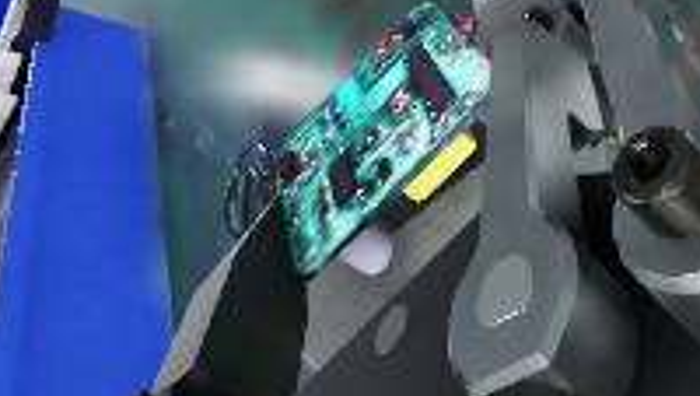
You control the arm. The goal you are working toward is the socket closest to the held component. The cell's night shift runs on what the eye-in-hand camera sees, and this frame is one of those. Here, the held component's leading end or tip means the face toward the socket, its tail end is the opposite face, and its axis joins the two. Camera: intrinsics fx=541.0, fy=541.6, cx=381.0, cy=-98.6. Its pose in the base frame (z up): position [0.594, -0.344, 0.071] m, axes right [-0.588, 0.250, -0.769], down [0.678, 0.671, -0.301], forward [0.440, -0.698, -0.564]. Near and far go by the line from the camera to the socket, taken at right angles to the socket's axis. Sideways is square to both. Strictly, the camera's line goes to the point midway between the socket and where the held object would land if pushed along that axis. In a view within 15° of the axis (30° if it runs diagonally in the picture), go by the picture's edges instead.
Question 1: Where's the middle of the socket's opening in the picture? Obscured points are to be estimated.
(419, 157)
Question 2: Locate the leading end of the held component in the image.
(430, 159)
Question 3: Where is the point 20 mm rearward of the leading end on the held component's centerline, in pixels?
(379, 122)
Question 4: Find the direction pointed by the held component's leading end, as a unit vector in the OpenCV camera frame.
[0.66, 0.64, 0.39]
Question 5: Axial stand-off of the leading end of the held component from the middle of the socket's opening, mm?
7 mm
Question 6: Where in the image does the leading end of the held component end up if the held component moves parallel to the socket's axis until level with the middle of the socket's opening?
(445, 175)
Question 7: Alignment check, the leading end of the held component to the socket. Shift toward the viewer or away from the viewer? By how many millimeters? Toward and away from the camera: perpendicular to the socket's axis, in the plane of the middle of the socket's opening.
away, 11 mm
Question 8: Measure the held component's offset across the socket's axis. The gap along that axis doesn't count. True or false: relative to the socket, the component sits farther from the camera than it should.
False
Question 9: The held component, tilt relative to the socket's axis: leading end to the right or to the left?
right
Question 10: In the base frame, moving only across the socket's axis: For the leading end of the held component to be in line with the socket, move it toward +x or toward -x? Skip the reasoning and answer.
+x
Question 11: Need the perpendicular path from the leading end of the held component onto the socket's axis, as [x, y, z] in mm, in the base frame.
[7.6, -8.4, -0.9]
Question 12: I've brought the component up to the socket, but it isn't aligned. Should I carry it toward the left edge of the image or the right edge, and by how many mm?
The left edge, 2 mm
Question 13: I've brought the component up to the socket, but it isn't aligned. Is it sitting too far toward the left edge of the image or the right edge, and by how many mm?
The right edge, 2 mm
